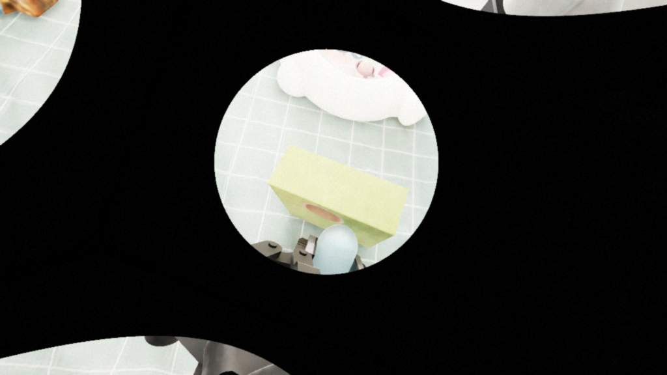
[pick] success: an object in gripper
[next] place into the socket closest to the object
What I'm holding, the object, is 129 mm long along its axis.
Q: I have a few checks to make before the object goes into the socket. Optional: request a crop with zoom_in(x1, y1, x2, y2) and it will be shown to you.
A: zoom_in(280, 160, 430, 310)
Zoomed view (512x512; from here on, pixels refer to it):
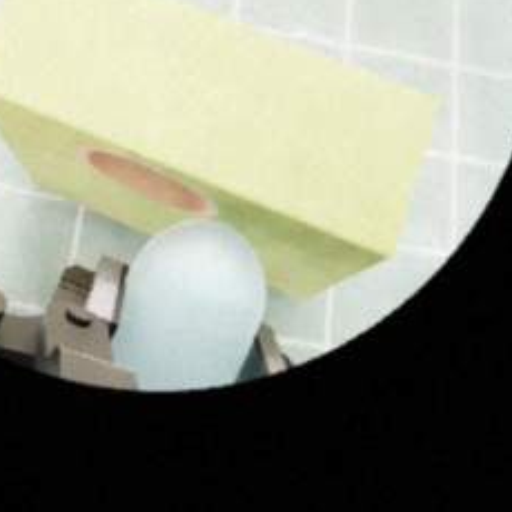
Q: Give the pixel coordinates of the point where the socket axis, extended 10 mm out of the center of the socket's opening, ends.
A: (129, 220)
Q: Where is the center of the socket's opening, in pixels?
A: (146, 182)
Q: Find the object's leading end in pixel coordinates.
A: (226, 225)
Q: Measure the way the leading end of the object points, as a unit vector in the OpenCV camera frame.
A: [0.40, -0.91, -0.06]
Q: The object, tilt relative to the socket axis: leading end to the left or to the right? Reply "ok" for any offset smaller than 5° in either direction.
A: ok
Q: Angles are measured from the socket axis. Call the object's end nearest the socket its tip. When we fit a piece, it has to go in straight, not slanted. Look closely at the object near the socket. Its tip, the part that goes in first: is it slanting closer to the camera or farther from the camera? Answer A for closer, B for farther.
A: A
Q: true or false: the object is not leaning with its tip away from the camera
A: true
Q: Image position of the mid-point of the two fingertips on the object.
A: (169, 337)
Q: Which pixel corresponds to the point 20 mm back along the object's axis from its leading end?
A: (189, 306)
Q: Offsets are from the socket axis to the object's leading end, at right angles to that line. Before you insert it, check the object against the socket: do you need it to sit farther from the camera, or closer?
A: Farther
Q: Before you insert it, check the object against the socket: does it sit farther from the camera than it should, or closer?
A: Closer
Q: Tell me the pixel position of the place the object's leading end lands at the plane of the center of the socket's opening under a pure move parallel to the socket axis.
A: (232, 208)
